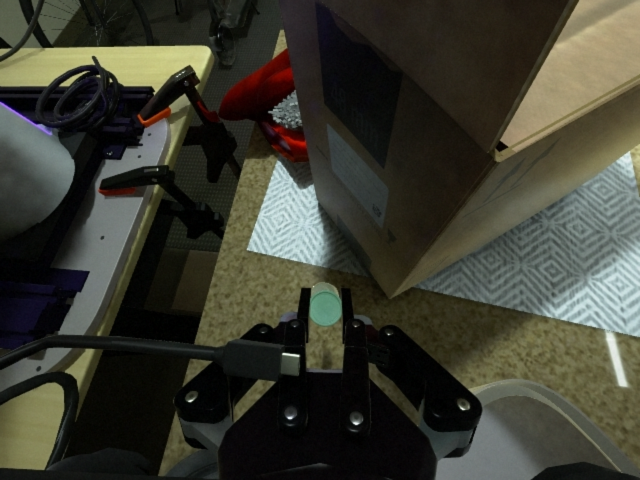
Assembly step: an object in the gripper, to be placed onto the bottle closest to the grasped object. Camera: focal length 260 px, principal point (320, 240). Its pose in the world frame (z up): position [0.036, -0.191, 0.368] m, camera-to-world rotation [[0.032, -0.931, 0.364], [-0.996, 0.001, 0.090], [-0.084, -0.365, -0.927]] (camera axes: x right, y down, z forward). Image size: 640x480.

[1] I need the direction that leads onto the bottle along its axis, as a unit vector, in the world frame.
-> [0.00, 0.00, -1.00]
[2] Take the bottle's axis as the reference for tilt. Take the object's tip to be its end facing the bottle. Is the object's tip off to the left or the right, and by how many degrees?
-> The left, 4°
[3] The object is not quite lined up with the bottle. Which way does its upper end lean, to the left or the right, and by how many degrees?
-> To the right, 4°
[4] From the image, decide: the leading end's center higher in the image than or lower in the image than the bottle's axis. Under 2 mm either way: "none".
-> lower
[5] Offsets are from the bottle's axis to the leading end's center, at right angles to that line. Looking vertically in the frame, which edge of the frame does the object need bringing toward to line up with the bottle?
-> The top edge
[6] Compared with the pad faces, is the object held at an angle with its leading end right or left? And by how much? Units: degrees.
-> 0 deg
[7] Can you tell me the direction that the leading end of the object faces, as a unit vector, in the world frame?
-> [0.02, 0.08, -1.00]
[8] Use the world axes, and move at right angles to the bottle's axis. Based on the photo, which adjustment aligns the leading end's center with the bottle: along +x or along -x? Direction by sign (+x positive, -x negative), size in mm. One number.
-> 13.8
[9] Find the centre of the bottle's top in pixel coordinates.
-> (320, 296)
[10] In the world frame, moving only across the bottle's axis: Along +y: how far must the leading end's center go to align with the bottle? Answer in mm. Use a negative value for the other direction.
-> 5.6
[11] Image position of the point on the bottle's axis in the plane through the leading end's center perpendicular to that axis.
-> (318, 292)
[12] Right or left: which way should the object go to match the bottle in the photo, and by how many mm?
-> Left, 5.2 mm
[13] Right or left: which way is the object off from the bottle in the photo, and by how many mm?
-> Right, 5.2 mm
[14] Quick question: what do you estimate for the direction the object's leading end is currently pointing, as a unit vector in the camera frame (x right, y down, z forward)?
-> [0.01, 0.35, 0.94]
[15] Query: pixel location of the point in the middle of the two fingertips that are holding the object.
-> (325, 299)
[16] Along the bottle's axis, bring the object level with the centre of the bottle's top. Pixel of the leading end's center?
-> (326, 312)
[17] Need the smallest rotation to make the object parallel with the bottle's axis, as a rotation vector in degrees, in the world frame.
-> [-4, 1, 0]
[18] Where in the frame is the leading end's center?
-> (325, 310)
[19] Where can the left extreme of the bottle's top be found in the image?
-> (309, 296)
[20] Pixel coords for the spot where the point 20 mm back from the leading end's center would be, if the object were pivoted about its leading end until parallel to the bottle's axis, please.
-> (323, 307)
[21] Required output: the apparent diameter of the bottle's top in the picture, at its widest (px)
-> 23 px
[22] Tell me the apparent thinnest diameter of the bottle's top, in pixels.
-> 22 px
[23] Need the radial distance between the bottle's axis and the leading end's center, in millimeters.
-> 14.9 mm
